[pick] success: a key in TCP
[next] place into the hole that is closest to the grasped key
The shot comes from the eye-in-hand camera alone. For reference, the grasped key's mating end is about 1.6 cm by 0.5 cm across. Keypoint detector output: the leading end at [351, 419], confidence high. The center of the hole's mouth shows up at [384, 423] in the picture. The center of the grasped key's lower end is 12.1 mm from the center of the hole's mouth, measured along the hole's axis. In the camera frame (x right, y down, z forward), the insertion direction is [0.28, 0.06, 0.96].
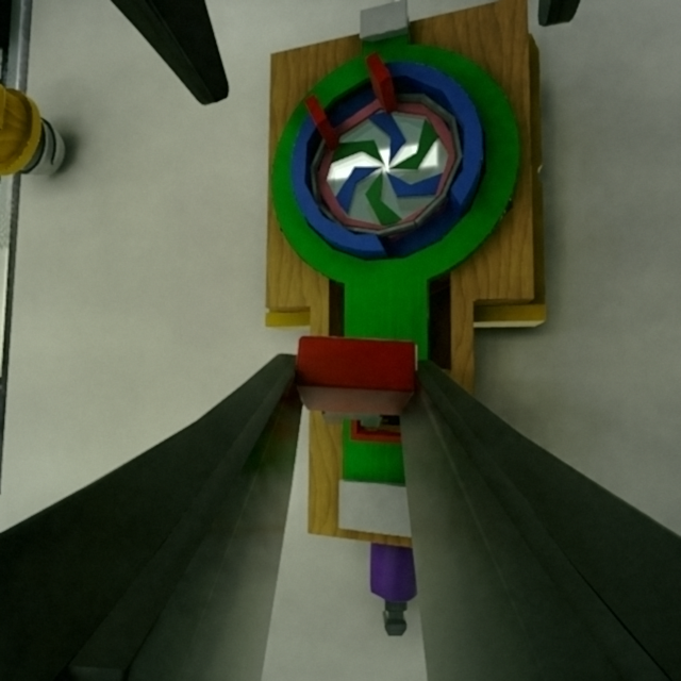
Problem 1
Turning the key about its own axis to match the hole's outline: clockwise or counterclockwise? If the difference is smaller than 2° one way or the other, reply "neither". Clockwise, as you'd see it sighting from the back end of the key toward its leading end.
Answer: neither

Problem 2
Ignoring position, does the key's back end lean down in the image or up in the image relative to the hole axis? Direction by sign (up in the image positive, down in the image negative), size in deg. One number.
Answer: 19

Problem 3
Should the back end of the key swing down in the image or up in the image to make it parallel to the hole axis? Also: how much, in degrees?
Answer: down, 19°

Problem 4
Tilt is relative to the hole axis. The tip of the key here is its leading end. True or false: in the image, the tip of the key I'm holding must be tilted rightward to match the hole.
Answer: True

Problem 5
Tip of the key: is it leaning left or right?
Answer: Left.

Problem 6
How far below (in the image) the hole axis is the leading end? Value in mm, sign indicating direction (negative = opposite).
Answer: -2.6

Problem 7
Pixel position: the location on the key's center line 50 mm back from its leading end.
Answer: [356, 365]

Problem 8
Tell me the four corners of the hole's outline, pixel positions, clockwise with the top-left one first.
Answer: [358, 412], [411, 414], [412, 435], [358, 432]

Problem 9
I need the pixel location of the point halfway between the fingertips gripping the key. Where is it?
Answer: [356, 350]

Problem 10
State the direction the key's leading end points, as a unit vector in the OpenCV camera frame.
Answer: [0.01, 0.38, 0.92]

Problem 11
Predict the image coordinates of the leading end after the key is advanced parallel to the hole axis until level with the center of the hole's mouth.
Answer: [360, 414]

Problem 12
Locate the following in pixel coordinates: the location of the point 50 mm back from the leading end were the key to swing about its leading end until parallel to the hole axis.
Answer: [281, 454]
